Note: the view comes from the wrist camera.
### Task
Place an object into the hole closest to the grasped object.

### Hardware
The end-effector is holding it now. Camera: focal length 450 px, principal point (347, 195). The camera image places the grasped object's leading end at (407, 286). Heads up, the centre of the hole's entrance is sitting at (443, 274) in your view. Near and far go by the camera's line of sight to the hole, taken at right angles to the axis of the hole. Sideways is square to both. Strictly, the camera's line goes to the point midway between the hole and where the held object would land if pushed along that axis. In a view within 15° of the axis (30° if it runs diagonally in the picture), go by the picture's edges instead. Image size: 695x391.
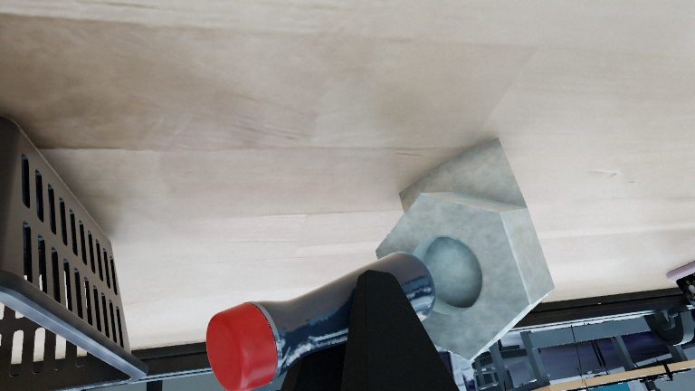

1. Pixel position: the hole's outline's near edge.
(479, 262)
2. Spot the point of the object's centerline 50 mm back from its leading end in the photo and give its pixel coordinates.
(272, 336)
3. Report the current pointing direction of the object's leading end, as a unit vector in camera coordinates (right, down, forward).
[0.73, -0.10, 0.68]
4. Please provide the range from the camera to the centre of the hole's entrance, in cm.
14.9 cm
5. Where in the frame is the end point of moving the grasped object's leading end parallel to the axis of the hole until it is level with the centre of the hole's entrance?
(422, 281)
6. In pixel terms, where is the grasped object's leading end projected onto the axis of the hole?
(429, 279)
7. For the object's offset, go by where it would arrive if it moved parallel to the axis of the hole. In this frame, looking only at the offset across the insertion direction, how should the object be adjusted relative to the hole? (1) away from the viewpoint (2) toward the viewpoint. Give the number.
2
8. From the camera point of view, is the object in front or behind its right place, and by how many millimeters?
Behind, 8.2 mm
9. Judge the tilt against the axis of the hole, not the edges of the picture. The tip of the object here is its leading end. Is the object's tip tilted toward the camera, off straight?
Yes.
